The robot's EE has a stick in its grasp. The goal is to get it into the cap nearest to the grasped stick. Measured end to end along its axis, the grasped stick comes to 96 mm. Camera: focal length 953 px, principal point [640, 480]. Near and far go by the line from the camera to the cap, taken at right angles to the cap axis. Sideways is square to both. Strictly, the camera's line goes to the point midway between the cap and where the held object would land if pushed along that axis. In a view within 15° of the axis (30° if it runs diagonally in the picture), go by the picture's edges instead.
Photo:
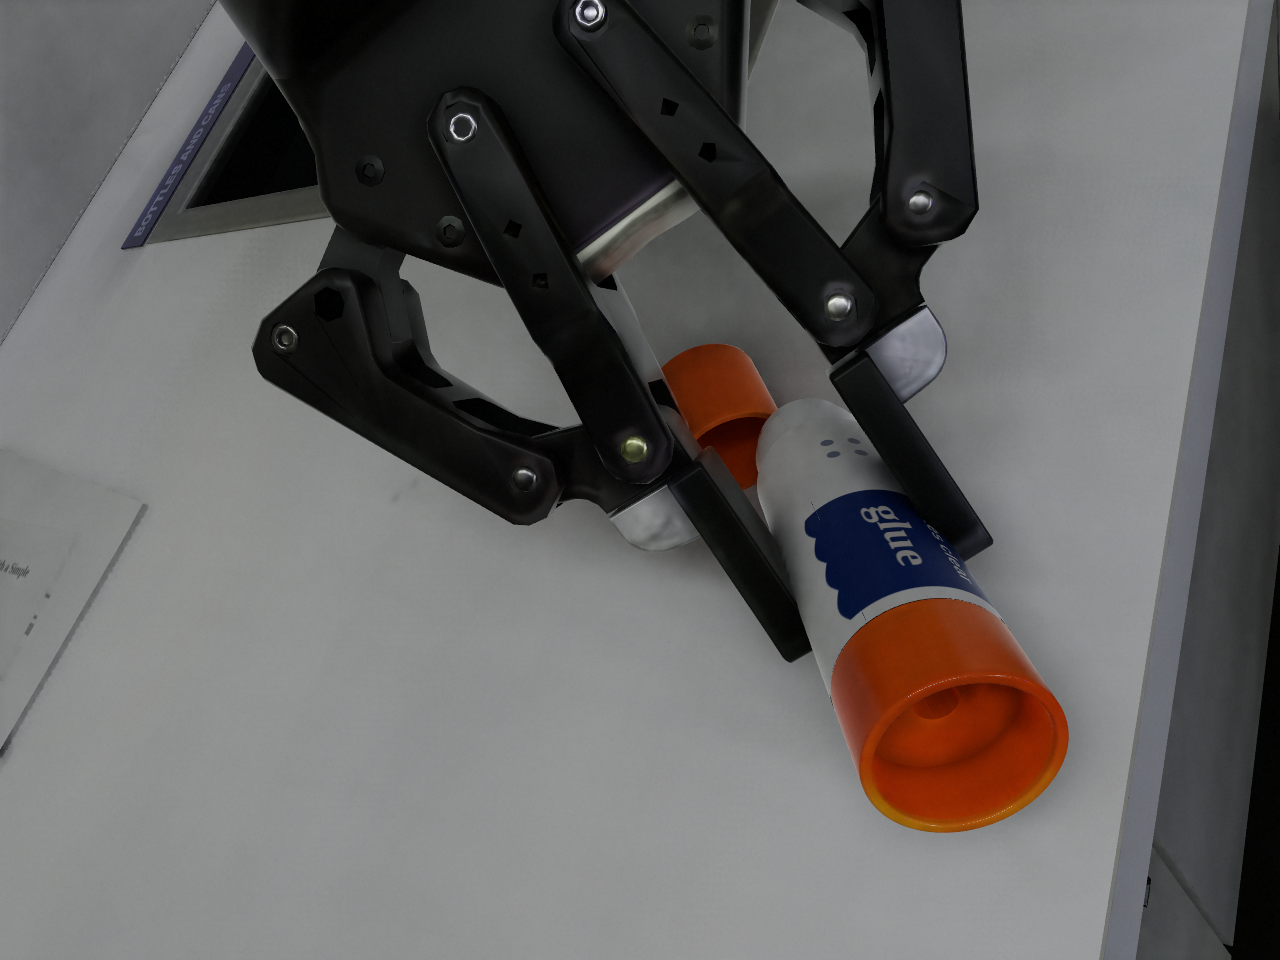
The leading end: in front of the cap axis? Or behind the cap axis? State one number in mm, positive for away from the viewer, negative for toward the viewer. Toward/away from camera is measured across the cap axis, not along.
-1.7
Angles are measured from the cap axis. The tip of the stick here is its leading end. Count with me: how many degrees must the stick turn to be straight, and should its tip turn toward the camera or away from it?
25 degrees, toward the camera.
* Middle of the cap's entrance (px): [733, 456]
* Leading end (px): [805, 443]
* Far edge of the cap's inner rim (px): [749, 484]
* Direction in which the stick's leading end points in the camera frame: [-0.06, -0.45, 0.89]
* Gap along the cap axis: 6.9 mm
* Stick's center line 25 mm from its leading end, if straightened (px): [853, 531]
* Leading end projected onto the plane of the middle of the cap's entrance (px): [793, 421]
